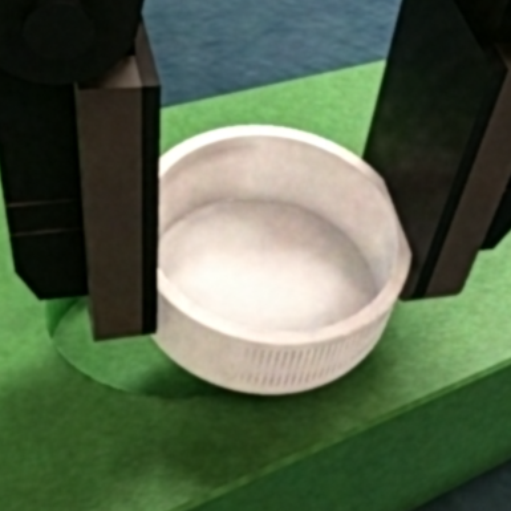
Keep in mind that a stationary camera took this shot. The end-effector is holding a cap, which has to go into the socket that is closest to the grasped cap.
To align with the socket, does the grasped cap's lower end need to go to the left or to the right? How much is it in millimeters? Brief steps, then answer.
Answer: Bottom at [261, 293], socket at [177, 304]
Gap along the axis ≈ 6.2 mm
Pushed straight in, it lands at [258, 329]
Its miss has a component of 82.3 px to the right
Scale that way ≈ 7.78 px/mm
Offset = 82.3 / 7.78 = 10.6 mm
Final answer: 10.6 mm left
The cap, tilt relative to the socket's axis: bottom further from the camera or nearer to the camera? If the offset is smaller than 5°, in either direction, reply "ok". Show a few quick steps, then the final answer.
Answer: If it were straight, the cap would be seen about 49° from end-on
It's seen about 36° from end-on
Its tail end leans 49 - 36 = 13° nearer to the camera, so its bottom points further from the camera
Final answer: further
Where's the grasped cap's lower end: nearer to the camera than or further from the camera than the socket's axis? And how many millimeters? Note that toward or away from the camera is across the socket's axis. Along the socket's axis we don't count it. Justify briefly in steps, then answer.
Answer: Bottom at [261, 293], socket at [177, 304]
Gap along the axis ≈ 6.2 mm
Pushed straight in, it lands at [258, 329]
Its miss has a component of 22.2 px nearer to the camera
Scale that way ≈ 5.17 px/mm
Offset = 22.2 / 5.17 = 4.3 mm
Final answer: 4.3 mm nearer
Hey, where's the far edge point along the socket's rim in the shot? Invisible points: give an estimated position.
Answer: [184, 227]
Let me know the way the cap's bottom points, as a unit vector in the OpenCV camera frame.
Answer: [-0.21, 0.57, 0.79]
